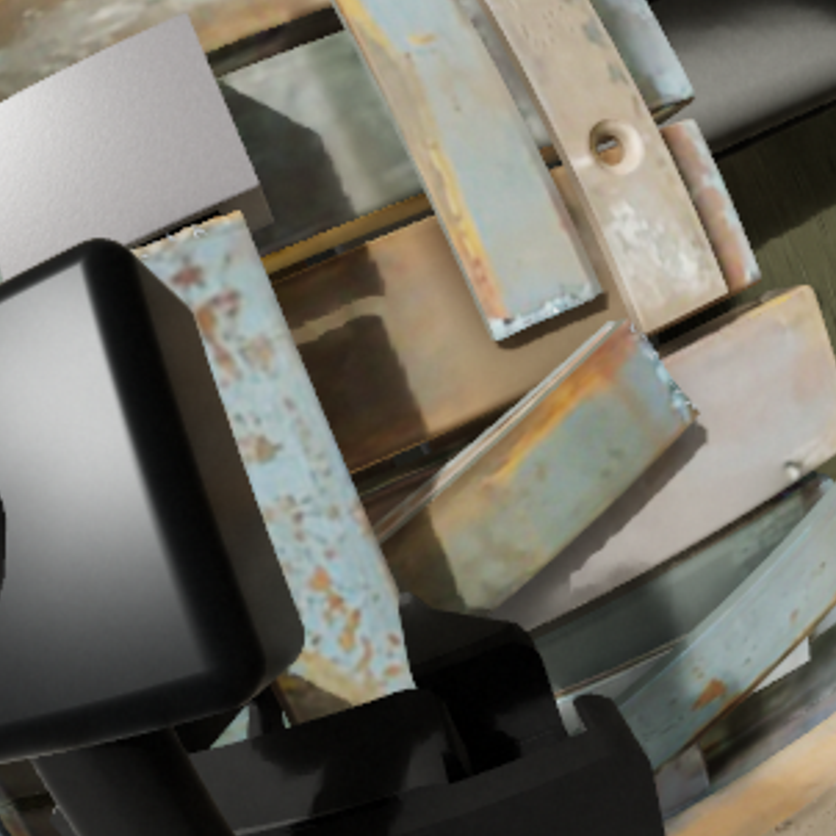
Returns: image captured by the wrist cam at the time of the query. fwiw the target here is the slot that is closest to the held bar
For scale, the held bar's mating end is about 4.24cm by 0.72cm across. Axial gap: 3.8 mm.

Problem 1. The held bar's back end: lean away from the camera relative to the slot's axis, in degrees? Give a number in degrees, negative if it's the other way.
0
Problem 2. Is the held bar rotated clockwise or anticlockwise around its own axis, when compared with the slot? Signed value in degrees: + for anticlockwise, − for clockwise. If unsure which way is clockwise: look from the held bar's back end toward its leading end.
-8
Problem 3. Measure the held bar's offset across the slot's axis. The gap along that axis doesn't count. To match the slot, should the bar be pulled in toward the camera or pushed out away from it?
Pushed out
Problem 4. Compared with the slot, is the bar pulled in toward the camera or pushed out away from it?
Pulled in
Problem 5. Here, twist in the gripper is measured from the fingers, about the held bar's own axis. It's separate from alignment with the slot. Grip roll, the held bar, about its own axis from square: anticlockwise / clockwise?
Clockwise
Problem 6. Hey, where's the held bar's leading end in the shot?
(165, 237)
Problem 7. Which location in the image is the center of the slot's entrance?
(151, 243)
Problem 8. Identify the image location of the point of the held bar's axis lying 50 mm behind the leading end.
(234, 411)
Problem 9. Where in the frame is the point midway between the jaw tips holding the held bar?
(336, 639)
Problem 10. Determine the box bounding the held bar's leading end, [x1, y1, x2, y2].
[90, 205, 239, 270]
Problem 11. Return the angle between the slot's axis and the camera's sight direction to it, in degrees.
75 degrees
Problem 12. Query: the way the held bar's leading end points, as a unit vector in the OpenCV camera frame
[-0.38, -0.92, 0.01]
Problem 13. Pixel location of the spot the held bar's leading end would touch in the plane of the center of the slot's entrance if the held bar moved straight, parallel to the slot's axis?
(160, 224)
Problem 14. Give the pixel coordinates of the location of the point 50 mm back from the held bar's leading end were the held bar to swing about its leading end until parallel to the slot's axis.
(237, 410)
